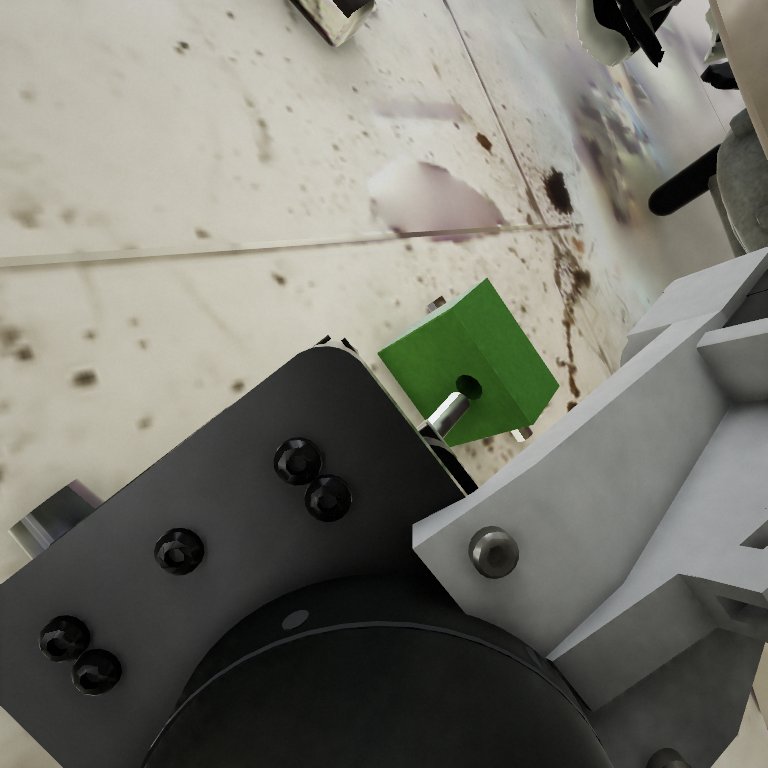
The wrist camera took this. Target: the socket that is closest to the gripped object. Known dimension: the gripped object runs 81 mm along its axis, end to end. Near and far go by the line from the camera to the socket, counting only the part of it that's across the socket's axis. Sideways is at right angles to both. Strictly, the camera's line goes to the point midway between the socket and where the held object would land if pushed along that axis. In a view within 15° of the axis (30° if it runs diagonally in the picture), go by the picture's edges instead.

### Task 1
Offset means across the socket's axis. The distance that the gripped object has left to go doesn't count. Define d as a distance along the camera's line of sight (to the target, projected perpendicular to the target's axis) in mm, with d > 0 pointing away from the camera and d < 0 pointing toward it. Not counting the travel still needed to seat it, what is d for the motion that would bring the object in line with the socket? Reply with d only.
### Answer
-7.7

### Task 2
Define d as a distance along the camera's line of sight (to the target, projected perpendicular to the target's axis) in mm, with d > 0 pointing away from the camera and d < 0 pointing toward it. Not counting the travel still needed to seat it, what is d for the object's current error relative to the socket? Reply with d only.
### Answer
7.7

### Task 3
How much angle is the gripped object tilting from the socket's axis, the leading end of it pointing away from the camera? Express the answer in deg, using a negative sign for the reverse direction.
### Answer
-4

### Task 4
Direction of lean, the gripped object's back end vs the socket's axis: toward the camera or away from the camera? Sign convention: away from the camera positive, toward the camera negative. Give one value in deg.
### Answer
4
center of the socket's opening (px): (468, 387)
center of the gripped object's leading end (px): (460, 401)
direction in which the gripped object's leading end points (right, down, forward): [0.60, -0.56, 0.57]
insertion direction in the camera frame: [0.59, -0.53, 0.62]
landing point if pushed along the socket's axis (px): (461, 399)
